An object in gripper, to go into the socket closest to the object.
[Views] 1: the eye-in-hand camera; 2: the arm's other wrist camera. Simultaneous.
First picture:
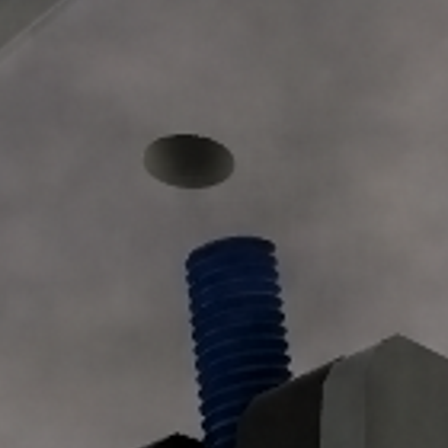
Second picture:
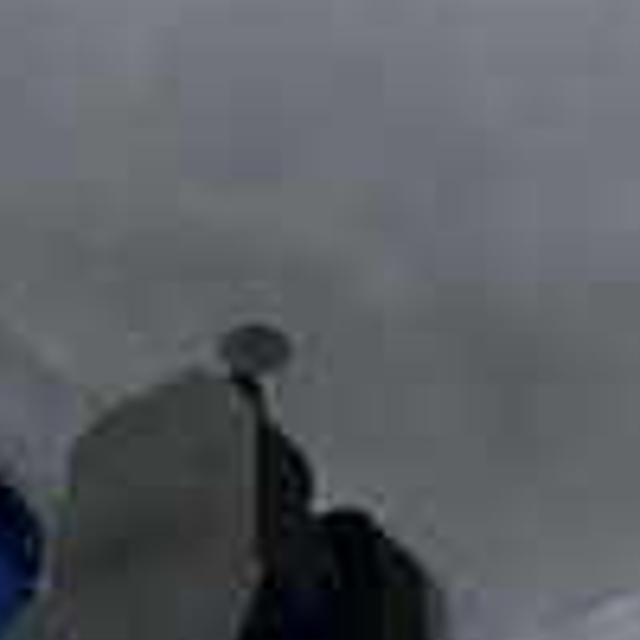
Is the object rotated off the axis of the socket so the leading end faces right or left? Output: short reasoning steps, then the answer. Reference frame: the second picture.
Leading end at [224, 401]
10 mm back along its center line: [240, 467]
If it were straight, that would be at [220, 477]
The difference has a component of 19.7 px right
At about 9.54 px/mm, that's 19.7 / 9.54 = 2.1 mm
Its back end leans asin(2.1 / 10) = 12° that way, so its leading end points left
Answer: left
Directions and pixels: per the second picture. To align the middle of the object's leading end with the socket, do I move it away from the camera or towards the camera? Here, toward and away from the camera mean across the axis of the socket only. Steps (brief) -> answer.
The second picture: leading end at [224, 401], socket at [252, 351]
The first picture: leading end at [230, 252], socket at [188, 163]
Let g be the gap along the axis, d the offset away from the second picture's camera, and s the offset to the right in the second picture
s ≈ -2.9 mm
In the second picture it looks 5.4 mm out along the axis: 0.75 g + 0.66 d + 0.01 s = 5.4
In the first picture it looks 4.5 mm across the axis (right is positive): -0.95 d + 0.3 s = 4.5
Solving: g = 12.2 mm, d = -5.7 mm
Answer: away
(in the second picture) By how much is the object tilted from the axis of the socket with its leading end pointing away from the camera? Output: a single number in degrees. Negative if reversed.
+8
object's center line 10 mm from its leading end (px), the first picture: [243, 362]
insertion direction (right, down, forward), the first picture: [0.02, -0.74, 0.67]
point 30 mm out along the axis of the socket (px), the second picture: [243, 577]
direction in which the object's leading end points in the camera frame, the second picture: [-0.27, -0.42, 0.86]
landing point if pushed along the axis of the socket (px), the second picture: [229, 318]
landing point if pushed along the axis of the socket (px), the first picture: [238, 140]
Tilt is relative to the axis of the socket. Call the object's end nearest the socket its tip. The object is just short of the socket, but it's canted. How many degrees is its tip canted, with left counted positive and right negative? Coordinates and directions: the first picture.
+10°
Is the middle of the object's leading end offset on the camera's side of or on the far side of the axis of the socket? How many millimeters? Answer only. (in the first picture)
4.4 mm to the camera's side
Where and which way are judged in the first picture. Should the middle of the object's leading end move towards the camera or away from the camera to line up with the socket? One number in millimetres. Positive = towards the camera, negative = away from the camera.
-4.4
